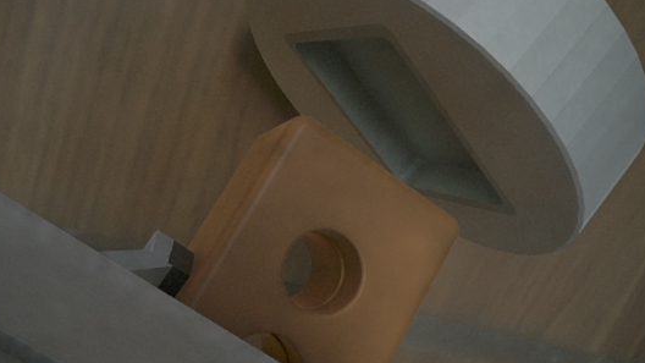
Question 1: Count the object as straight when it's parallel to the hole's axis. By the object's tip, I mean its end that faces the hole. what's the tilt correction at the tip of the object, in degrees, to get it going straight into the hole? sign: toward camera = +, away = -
-2°

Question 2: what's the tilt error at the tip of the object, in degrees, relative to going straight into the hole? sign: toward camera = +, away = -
+2°

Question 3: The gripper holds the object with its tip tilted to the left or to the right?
The tip is tilted to the left.

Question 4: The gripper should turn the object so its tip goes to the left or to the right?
So the tip goes to the right.

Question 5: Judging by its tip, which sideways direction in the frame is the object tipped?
Left

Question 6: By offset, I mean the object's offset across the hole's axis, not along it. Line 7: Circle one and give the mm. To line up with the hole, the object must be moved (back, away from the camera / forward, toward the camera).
Forward, toward the camera, 9.6 mm
